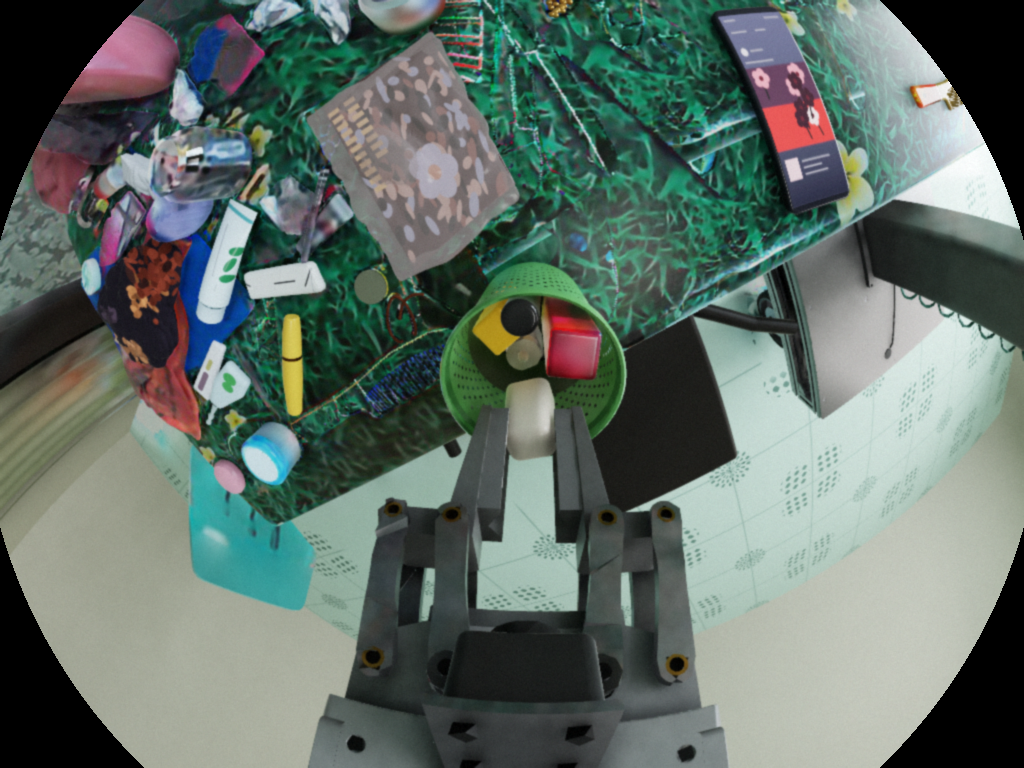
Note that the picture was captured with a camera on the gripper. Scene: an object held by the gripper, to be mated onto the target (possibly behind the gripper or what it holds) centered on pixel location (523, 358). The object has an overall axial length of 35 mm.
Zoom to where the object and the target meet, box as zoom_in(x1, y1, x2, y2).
zoom_in(480, 310, 600, 430)
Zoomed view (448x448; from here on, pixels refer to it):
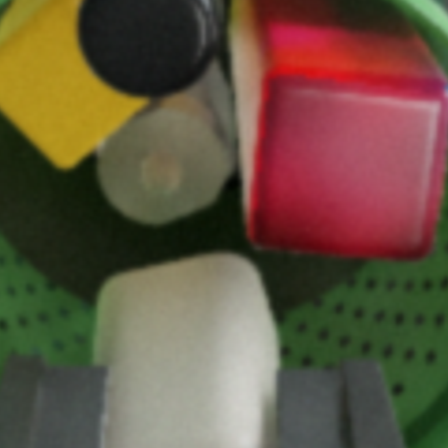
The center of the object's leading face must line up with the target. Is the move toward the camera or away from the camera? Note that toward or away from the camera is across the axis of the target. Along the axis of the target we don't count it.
toward
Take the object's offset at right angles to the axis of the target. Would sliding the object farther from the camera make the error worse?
Yes
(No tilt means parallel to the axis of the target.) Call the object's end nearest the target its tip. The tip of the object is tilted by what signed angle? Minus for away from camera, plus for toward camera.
+13°
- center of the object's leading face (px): (189, 318)
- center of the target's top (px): (161, 182)
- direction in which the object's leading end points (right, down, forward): [0.04, -0.64, 0.77]
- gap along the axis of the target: 37.0 mm
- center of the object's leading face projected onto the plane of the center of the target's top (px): (190, 205)
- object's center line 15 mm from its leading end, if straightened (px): (188, 377)
